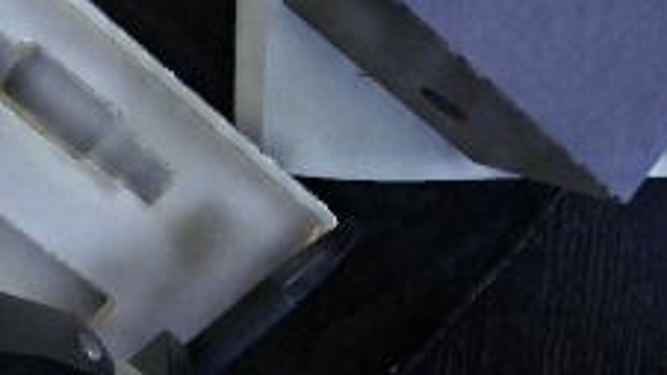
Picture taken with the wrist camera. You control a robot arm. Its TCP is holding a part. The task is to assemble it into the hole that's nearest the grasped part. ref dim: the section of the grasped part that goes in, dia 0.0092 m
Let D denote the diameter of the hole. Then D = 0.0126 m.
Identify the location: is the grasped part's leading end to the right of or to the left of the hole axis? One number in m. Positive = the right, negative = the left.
0.0003
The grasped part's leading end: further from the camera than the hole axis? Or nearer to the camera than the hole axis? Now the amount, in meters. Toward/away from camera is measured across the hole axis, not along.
Can't tell exactly from this view: probably between 0.0000 m and 0.0120 m further. I'd look again from closer, or from another side.
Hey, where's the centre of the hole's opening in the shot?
(444, 105)
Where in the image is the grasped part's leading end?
(358, 224)
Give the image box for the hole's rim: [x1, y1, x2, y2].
[421, 87, 469, 123]
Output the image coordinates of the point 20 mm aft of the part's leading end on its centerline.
(289, 283)
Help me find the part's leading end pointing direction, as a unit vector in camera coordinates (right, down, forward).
[0.76, -0.65, 0.00]
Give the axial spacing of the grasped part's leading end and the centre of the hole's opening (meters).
0.0320
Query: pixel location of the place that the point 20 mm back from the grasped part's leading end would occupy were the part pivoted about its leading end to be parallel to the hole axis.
(304, 297)
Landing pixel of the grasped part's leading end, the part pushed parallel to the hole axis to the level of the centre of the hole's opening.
(445, 108)
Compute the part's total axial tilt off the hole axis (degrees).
13
